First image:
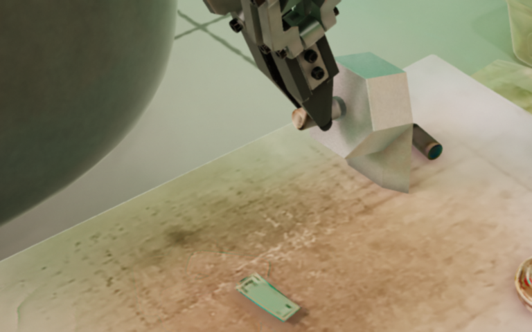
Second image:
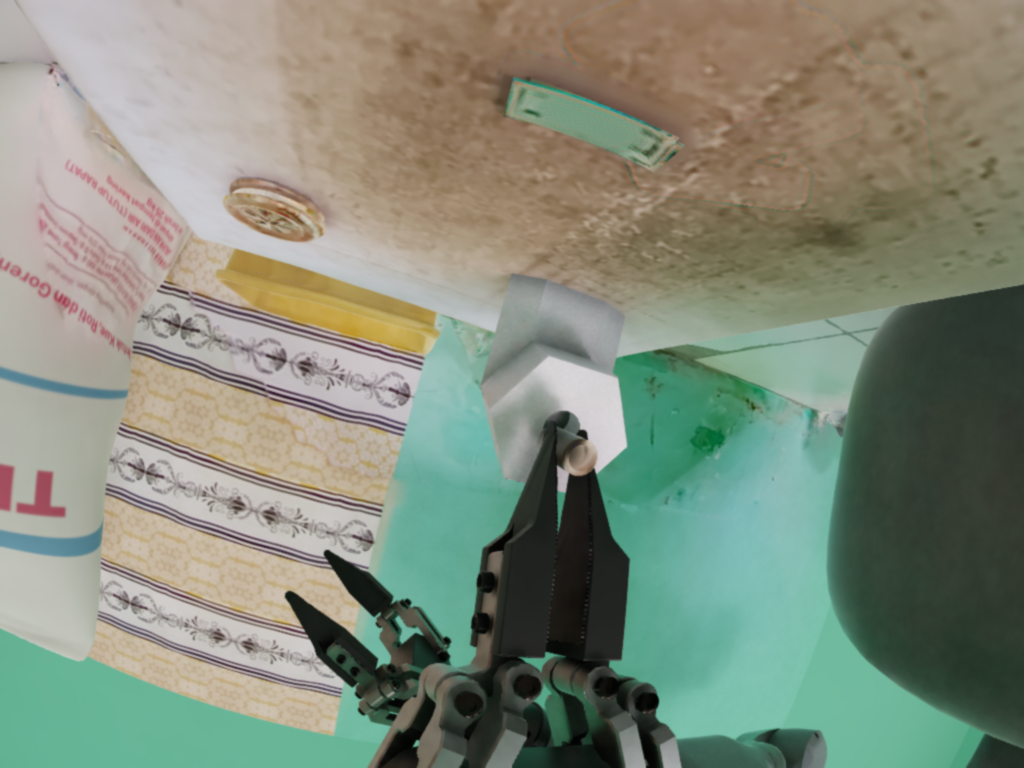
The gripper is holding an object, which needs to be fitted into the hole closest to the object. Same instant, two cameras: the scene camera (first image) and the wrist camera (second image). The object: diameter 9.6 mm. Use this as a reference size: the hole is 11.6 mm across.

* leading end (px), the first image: [334, 108]
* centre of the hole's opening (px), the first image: [337, 108]
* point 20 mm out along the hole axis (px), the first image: [305, 114]
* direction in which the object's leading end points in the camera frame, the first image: [0.81, -0.28, 0.52]
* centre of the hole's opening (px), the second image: [561, 428]
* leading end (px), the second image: [551, 442]
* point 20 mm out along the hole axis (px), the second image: [580, 453]
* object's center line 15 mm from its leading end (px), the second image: [572, 453]
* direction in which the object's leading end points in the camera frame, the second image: [-0.29, -0.09, 0.95]
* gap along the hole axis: 6 mm
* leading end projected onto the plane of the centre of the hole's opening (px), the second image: [546, 434]
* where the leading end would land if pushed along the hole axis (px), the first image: [344, 106]

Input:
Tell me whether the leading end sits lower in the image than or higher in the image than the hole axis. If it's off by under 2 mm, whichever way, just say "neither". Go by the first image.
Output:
neither

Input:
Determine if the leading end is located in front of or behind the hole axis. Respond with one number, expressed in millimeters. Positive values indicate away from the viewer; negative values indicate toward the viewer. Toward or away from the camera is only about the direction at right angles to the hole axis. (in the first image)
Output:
-5

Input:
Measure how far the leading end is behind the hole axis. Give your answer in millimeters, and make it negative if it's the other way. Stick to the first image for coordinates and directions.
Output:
-5

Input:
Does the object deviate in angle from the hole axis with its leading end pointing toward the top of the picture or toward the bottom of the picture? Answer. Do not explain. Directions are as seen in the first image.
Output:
up

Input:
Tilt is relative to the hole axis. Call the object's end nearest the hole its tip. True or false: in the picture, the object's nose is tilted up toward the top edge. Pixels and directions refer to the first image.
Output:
True

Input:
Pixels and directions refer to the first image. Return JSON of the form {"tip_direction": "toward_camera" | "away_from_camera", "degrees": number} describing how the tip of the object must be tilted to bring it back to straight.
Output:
{"tip_direction": "away_from_camera", "degrees": 10}

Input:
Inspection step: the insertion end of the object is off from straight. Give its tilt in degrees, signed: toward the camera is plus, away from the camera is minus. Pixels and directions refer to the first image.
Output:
10°

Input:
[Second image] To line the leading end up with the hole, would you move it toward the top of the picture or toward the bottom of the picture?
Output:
up

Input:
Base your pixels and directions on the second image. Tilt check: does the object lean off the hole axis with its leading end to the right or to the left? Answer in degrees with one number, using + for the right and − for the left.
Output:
-8

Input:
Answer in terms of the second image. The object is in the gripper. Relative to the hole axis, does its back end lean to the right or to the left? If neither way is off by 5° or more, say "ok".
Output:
right

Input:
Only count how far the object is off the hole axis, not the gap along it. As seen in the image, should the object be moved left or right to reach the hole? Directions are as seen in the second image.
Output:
Right

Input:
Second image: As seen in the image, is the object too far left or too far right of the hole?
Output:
Too far left
